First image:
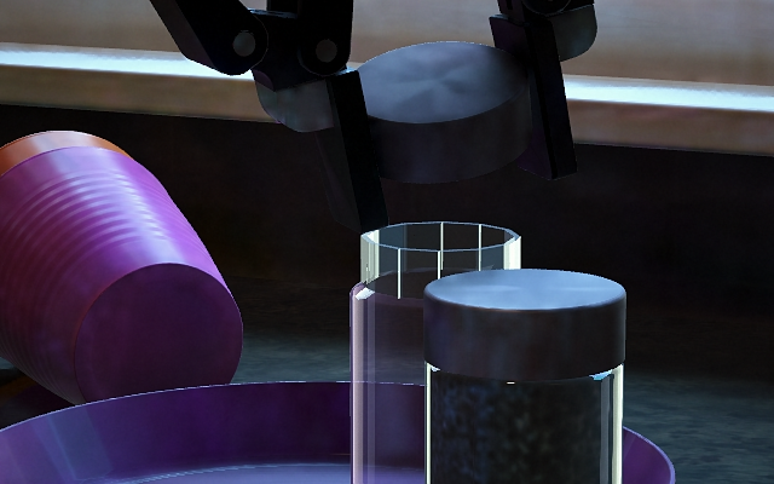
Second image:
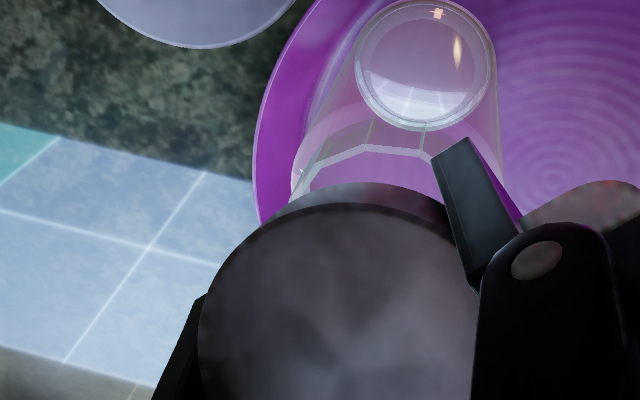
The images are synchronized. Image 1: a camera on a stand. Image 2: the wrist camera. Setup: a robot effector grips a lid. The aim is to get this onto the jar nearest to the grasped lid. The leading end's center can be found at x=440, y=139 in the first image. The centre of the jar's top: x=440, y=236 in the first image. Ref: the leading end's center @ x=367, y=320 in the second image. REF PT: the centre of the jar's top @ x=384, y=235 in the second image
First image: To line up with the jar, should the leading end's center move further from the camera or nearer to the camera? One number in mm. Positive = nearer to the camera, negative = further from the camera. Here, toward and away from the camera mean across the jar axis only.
0.2
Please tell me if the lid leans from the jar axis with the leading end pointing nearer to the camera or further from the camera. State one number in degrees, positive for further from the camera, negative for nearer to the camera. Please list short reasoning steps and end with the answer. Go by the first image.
If it were straight, the lid would be seen about 81° from end-on
It's seen about 63° from end-on
Its back end leans 81 - 63 = 18° nearer to the camera, so its leading end points further from the camera
Answer: 18
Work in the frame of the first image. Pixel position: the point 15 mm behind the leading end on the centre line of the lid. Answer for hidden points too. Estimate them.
x=434, y=81
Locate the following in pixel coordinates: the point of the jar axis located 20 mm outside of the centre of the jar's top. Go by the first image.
x=440, y=151
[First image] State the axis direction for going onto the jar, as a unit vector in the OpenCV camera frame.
[0.00, 0.98, 0.19]
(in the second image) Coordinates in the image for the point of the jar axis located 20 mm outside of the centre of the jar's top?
x=368, y=307
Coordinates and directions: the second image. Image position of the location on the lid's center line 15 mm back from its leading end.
x=352, y=366
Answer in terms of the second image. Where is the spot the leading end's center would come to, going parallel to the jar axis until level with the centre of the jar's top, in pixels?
x=385, y=235
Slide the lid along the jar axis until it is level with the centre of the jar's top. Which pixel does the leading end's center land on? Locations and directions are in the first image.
x=440, y=236
